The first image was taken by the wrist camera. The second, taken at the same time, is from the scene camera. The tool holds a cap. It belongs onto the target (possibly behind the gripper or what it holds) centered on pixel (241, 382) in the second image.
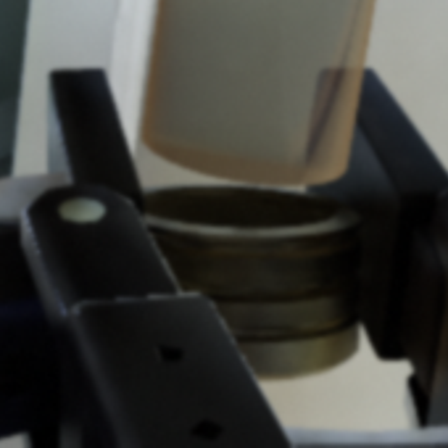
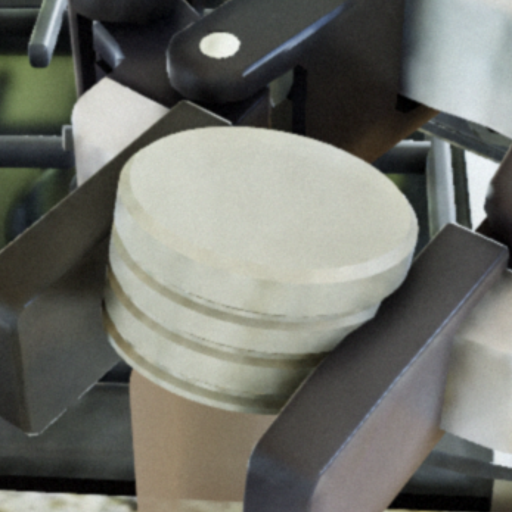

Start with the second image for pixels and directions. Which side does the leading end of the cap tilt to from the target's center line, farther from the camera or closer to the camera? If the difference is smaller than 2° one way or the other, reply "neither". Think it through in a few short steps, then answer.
If it were straight, the cap would be seen about 50° from end-on
It's seen about 57° from end-on
Its rear end leans 57 - 50 = 7° farther from the camera, so its leading end points closer to the camera
Answer: Closer
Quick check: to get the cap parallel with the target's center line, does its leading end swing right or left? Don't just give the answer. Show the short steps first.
Leading end at [242, 328]
10 mm back along its center line: [258, 249]
If it were straight, that would be at [242, 254]
The difference has a component of 16.5 px right
At about 9.64 px/mm, that's 16.5 / 9.64 = 1.7 mm
Its rear end leans asin(1.7 / 10) = 10° that way, so its leading end points left
Answer: Right
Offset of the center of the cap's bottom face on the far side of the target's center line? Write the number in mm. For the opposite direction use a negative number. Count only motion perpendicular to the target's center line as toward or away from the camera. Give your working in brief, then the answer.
The second image: leading end at [242, 328], target at [241, 382]
The first image: leading end at [233, 205], target at [242, 148]
Let g be the gap along the axis, d the offset away from the second image's camera, and s the offset to the right in the second image
s ≈ 0.2 mm
In the second image it looks 5.9 mm out along the axis: 0.75 g + 0.67 d = 5.9
In the first image it looks 7.2 mm out along the axis: 0.95 g + 0.29 d + 0.11 s = 7.2
Solving: g = 7.4 mm, d = 0.5 mm
Answer: 0.5
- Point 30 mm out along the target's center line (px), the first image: [209, 369]
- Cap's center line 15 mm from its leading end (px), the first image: [230, 325]
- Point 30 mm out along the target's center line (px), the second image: [239, 155]
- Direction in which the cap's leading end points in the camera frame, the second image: [-0.12, 0.84, 0.53]
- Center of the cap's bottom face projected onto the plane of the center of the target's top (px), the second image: [243, 378]
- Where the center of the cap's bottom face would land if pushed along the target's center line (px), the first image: [241, 149]
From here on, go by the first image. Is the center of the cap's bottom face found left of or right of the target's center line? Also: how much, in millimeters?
Left, 0.1 mm
